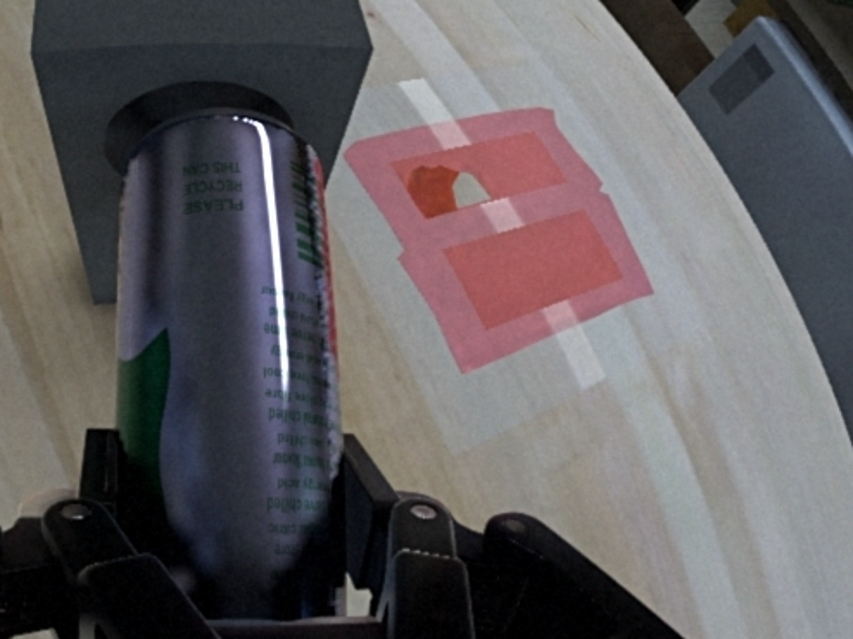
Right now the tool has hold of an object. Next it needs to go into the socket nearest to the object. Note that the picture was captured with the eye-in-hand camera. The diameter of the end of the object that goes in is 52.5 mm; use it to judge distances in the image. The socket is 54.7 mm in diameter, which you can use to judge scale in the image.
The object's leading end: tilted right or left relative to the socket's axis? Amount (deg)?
2.6° right
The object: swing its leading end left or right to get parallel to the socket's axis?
left
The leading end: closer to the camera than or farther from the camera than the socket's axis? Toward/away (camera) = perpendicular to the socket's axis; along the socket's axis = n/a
closer
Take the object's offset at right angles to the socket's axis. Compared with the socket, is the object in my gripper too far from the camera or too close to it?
It's too close to the camera.
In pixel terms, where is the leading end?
(220, 157)
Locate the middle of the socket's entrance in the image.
(199, 144)
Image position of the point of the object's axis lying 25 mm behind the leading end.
(223, 236)
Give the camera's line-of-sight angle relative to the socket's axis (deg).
52.5
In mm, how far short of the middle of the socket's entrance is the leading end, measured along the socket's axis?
11 mm
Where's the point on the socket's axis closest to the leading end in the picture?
(202, 173)
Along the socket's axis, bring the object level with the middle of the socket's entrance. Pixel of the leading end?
(217, 127)
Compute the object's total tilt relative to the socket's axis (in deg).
2.7
